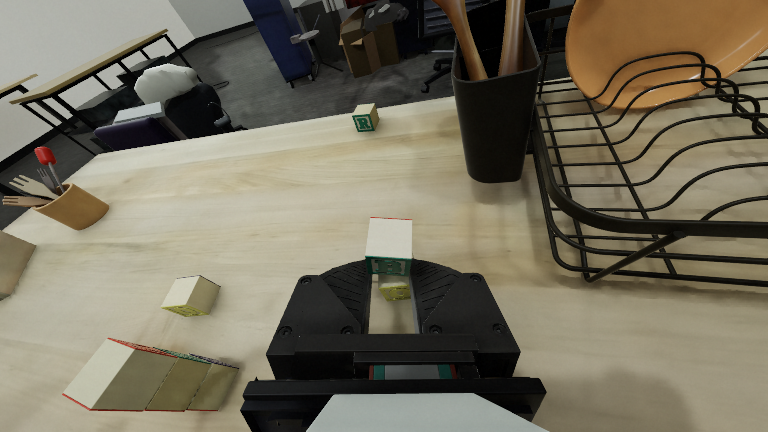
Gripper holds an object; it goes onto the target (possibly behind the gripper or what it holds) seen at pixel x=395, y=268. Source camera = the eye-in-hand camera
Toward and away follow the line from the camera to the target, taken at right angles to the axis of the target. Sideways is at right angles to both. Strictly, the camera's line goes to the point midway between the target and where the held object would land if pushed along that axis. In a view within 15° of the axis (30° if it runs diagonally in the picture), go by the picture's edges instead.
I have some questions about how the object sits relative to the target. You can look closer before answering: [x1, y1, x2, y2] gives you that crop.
[350, 230, 450, 330]
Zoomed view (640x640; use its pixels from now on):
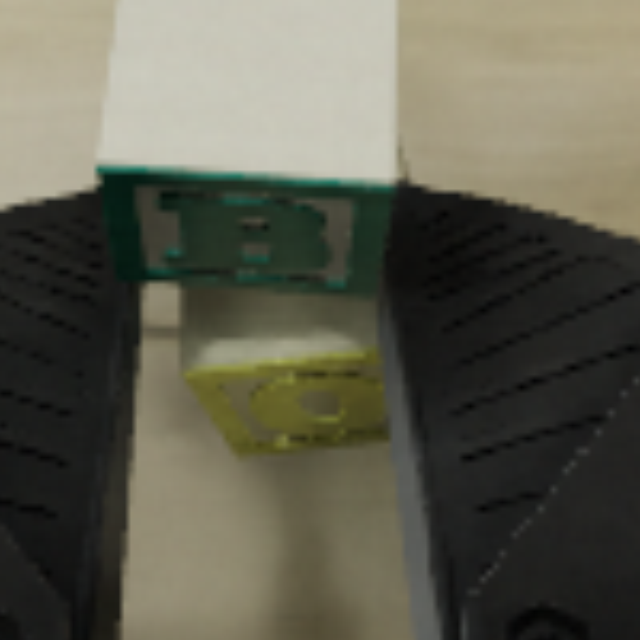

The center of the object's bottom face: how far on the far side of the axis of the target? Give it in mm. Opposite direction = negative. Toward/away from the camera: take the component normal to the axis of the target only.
0.5

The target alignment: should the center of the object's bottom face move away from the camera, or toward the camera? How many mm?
Toward, 0.5 mm

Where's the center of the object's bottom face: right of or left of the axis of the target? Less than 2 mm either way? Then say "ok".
ok

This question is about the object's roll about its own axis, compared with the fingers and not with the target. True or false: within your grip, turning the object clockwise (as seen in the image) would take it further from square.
True

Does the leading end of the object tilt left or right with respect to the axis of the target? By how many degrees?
Left, 10°

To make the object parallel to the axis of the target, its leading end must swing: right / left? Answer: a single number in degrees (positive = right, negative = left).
10

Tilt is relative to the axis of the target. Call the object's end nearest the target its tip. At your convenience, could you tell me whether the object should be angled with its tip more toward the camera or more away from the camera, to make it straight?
Toward

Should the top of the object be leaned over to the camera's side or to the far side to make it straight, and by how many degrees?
To the far side, 9 degrees.

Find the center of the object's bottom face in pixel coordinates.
(254, 167)

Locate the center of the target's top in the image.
(291, 248)

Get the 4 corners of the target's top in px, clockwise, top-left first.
(179, 159), (396, 129), (418, 349), (179, 376)

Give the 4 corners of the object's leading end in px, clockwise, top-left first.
(144, 48), (381, 63), (375, 299), (115, 281)

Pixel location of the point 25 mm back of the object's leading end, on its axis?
(254, 64)

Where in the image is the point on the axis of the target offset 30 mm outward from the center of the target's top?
(237, 128)

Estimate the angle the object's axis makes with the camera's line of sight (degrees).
25°

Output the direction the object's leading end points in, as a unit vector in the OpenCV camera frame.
[0.02, 0.56, 0.83]

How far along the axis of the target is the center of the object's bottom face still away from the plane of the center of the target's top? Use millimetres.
20.3 mm

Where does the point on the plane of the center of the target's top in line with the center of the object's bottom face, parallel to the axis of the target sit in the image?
(289, 245)
